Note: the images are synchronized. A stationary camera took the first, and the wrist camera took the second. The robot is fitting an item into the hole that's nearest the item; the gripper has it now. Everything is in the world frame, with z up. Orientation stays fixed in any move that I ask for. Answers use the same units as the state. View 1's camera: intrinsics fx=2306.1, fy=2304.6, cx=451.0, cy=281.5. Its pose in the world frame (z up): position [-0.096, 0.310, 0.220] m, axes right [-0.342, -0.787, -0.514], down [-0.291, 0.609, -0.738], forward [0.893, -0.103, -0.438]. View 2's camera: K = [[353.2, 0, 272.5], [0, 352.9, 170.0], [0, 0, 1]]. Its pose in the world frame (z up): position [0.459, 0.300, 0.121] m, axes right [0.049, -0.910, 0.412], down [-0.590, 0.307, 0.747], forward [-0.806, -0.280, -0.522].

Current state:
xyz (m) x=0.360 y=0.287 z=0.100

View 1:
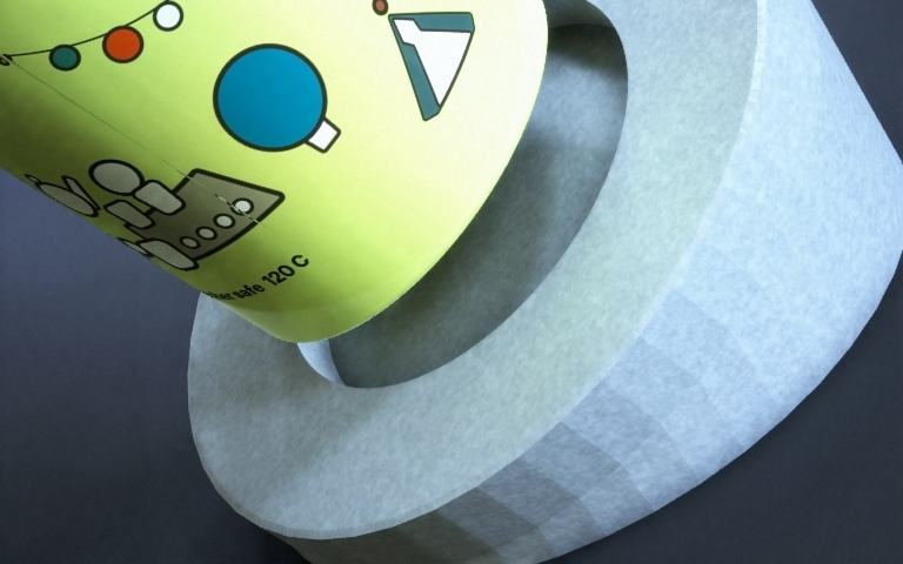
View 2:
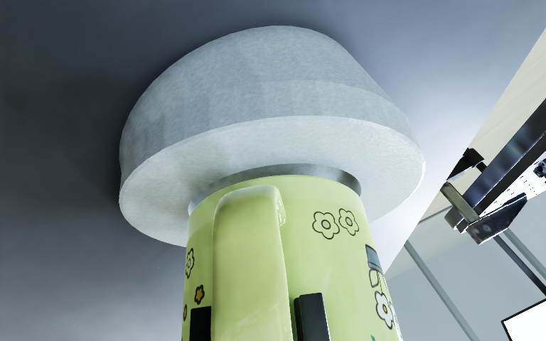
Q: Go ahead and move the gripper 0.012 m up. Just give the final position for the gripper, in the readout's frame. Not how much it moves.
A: x=0.360 y=0.287 z=0.112
